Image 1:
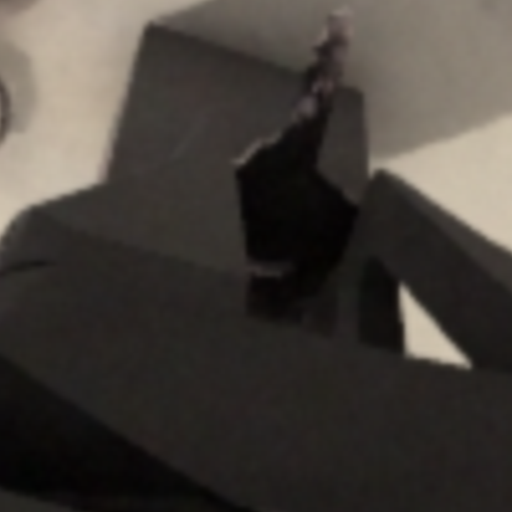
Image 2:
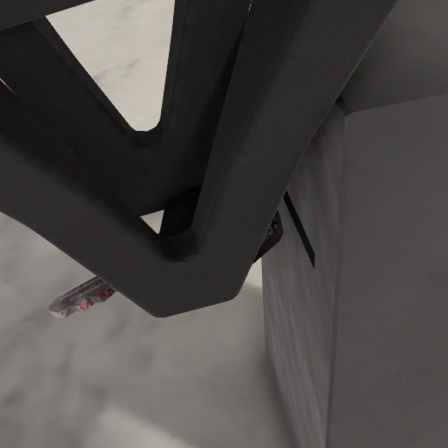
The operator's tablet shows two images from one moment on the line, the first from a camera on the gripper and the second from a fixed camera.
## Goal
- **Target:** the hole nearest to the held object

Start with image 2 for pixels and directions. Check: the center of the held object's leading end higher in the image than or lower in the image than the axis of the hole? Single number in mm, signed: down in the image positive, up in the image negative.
-2.1
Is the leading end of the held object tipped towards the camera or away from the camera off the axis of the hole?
Towards
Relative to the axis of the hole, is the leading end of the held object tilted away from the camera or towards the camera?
Towards
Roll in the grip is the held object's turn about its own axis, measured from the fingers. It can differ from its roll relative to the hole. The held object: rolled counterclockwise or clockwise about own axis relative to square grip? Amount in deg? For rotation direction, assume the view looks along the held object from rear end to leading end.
1° clockwise
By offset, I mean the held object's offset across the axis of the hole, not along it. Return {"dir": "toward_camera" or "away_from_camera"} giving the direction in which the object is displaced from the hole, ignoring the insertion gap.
{"dir": "away_from_camera"}
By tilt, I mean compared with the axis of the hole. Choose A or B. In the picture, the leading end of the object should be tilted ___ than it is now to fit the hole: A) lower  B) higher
A
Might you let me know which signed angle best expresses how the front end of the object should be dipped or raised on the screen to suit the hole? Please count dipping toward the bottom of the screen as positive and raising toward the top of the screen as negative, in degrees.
+16°
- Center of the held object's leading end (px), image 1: [249, 291]
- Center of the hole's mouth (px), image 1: [227, 295]
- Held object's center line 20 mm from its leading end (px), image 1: [290, 173]
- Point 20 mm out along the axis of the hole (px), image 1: [271, 203]
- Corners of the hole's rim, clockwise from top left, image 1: [147, 263], [308, 309], [307, 325], [144, 279]
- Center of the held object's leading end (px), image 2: [272, 199]
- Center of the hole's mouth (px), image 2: [291, 208]
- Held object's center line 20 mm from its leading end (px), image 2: [169, 251]
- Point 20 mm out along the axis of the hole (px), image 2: [173, 231]
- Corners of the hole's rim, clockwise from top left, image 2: [270, 154], [314, 253], [314, 270], [271, 170]
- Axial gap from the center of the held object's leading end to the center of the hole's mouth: 2.4 mm
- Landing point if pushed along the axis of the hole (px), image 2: [286, 196]
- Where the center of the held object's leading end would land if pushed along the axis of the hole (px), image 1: [244, 301]
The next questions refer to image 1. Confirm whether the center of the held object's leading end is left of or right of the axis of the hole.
Right
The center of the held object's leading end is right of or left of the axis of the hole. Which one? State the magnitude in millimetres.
2.7 mm right
